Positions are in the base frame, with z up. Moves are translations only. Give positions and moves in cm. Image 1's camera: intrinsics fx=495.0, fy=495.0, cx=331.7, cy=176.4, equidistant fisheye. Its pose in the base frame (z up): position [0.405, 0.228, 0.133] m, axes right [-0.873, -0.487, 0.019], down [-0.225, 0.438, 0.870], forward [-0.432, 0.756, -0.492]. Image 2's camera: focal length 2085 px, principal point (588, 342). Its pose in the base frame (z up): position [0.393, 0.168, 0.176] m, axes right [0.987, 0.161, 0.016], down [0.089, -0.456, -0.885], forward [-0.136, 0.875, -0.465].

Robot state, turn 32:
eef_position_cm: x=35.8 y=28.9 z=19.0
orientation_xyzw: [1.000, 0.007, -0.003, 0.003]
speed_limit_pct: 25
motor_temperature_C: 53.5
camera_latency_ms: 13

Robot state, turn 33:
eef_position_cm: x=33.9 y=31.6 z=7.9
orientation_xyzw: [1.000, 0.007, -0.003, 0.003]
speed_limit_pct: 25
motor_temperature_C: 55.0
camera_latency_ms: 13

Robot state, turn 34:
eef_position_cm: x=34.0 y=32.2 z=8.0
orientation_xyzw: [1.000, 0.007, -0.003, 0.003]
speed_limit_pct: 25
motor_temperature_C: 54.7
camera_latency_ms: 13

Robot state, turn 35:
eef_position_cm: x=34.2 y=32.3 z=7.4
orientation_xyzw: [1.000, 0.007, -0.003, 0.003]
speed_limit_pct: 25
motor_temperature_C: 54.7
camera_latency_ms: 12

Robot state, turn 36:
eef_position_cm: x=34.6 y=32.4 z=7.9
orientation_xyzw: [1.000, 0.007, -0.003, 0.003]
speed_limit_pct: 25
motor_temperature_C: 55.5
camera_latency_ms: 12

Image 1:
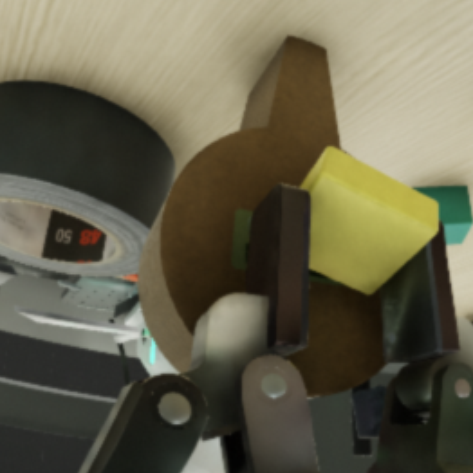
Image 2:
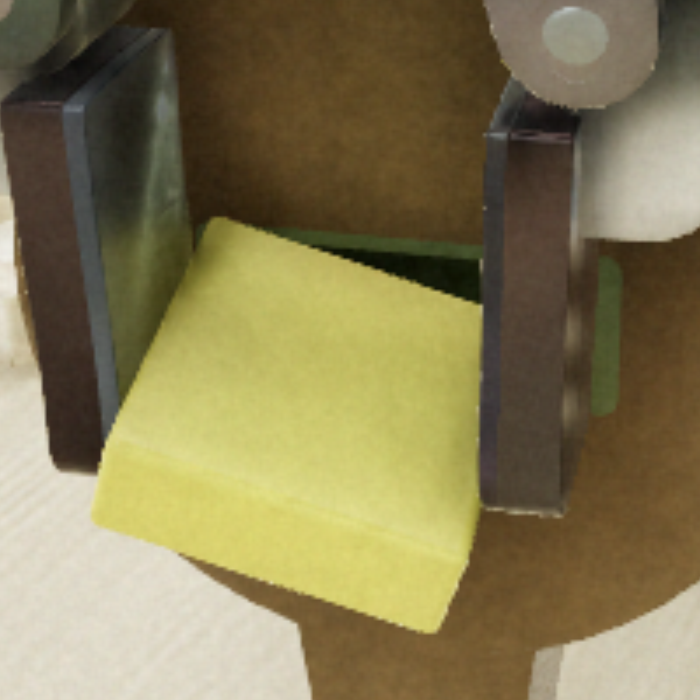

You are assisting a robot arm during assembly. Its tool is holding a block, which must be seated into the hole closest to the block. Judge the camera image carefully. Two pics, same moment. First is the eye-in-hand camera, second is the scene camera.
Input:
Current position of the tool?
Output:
x=34.6 y=32.4 z=7.9
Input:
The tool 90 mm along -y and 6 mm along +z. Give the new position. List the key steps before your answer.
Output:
Now at x=34.6 y=32.4 z=7.9
Move by x=0.0 y=-9.0 z=0.6
x: 34.6 + 0.0 = 34.6
y: 32.4 - 9.0 = 23.4
z: 7.9 + 0.6 = 8.5
So: x=34.6 y=23.4 z=8.5
